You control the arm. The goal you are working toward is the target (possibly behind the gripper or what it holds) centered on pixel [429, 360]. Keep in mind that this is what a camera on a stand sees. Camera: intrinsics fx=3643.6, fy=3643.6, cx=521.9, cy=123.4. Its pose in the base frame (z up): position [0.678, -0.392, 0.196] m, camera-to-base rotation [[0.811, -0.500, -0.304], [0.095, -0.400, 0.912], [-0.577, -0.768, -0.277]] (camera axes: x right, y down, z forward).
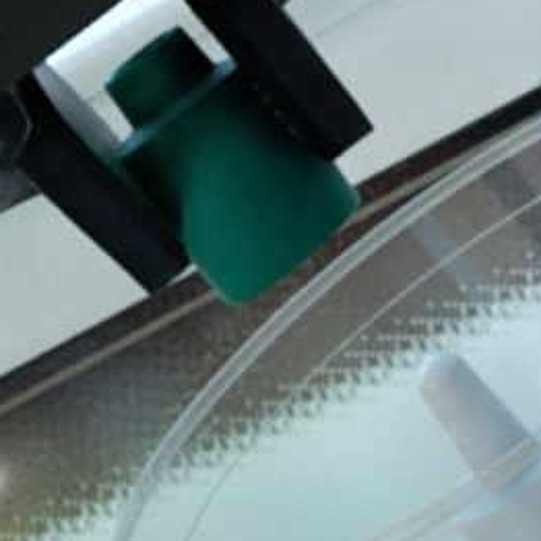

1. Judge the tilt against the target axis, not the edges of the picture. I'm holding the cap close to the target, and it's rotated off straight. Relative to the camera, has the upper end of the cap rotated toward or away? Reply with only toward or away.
away
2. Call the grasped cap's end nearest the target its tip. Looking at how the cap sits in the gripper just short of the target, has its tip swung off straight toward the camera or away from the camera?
Its tip has swung 7° toward the camera.
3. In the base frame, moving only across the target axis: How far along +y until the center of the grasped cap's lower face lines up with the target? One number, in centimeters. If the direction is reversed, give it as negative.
-0.20
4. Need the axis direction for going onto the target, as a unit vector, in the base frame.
[0.00, 0.00, -1.00]
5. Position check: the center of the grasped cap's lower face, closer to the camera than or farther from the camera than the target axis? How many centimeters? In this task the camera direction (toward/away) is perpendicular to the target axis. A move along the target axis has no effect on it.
0.39 cm farther
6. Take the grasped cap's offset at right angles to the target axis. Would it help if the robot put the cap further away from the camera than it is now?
No
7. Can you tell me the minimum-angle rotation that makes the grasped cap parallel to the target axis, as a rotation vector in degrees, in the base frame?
[7, 3, 0]
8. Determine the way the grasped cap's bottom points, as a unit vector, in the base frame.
[0.05, -0.12, -0.99]
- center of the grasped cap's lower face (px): (297, 254)
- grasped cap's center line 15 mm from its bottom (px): (211, 144)
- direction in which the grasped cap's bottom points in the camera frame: [0.60, 0.79, 0.15]
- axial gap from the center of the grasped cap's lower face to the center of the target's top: 1.72 cm
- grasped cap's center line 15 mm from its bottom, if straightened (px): (213, 146)
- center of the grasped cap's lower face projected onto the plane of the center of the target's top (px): (392, 375)
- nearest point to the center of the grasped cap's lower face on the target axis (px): (334, 238)
